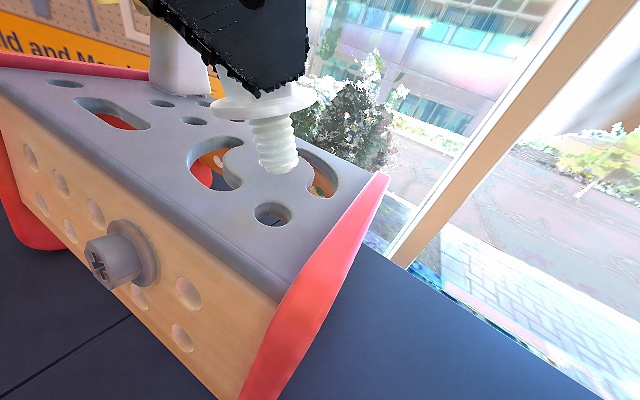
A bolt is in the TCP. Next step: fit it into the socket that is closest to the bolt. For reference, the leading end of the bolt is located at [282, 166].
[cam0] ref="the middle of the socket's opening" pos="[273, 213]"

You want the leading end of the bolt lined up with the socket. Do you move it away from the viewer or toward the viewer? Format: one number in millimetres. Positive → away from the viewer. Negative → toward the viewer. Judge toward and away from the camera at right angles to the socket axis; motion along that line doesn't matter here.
-8.1
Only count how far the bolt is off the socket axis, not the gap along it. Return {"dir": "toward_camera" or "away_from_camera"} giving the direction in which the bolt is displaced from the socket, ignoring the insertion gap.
{"dir": "away_from_camera"}
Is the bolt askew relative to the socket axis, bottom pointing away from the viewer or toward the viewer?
away
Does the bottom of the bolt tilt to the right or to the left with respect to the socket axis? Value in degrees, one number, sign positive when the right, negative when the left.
22
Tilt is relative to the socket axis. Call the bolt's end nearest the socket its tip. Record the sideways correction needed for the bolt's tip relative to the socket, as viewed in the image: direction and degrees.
Left, 22°
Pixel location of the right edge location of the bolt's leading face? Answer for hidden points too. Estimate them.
[298, 165]
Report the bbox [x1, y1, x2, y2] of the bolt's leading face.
[265, 159, 298, 175]
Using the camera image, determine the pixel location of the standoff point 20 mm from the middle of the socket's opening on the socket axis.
[282, 172]
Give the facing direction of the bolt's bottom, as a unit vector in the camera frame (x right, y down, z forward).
[0.08, 0.79, 0.61]
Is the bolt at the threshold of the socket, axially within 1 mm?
no
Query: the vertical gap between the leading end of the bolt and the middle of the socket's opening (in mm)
18.1
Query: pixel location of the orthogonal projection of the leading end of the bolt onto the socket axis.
[281, 176]
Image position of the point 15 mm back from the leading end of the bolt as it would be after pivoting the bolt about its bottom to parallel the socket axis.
[289, 130]
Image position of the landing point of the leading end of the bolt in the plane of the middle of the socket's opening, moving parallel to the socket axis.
[274, 201]
